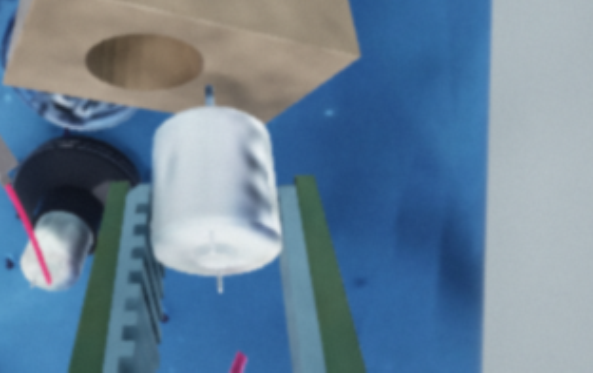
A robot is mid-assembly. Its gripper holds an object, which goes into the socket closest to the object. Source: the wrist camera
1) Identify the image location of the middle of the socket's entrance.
(144,64)

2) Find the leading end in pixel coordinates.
(209,87)

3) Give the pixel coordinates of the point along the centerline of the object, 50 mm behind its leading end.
(219,343)

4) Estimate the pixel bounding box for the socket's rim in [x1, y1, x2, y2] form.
[84, 33, 204, 90]

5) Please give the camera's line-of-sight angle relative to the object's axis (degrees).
53°

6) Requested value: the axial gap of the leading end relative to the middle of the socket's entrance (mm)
4 mm

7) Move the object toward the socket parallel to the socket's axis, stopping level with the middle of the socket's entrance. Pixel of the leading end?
(208,71)

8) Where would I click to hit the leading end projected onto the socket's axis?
(144,79)

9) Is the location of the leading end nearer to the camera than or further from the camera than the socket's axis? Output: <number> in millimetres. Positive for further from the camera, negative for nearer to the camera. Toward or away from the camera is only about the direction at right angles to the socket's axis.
+4

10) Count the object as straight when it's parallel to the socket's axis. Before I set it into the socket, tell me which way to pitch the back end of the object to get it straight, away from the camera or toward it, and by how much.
Away from the camera by 11°

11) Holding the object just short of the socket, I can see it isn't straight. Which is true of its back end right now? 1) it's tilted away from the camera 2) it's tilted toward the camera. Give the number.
2
